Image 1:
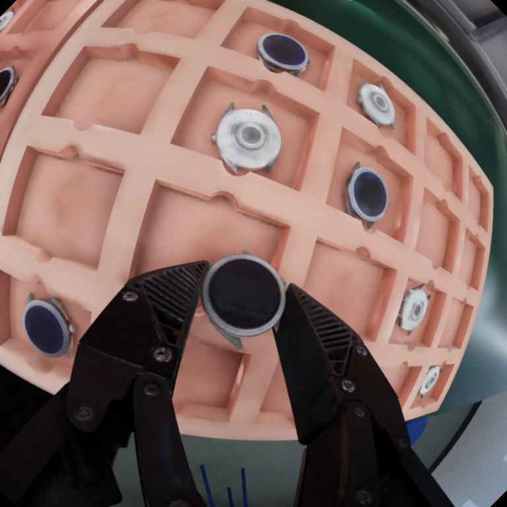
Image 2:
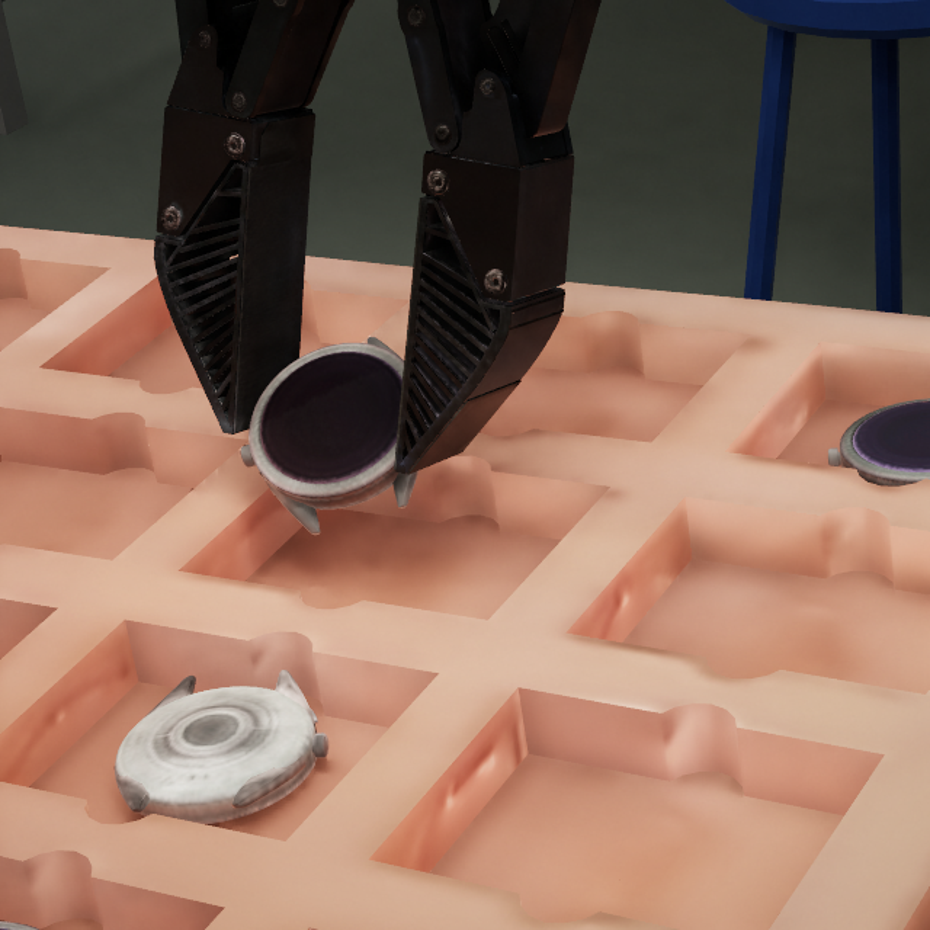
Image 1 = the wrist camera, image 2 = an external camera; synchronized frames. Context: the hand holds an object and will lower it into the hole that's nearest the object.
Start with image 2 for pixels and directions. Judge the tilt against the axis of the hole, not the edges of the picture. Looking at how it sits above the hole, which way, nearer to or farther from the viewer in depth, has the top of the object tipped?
Toward the viewer
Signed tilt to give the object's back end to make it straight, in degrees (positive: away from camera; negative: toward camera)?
+29°
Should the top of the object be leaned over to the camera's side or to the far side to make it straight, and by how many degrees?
To the far side, 29 degrees.
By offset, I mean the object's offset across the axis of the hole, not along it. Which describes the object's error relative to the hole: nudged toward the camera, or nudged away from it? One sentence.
It's nudged away from the camera.
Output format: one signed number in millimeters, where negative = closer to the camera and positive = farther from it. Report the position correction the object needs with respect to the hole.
-24.5
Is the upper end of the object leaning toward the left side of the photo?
Yes
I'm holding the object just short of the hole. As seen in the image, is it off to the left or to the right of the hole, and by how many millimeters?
To the left, 7.2 mm
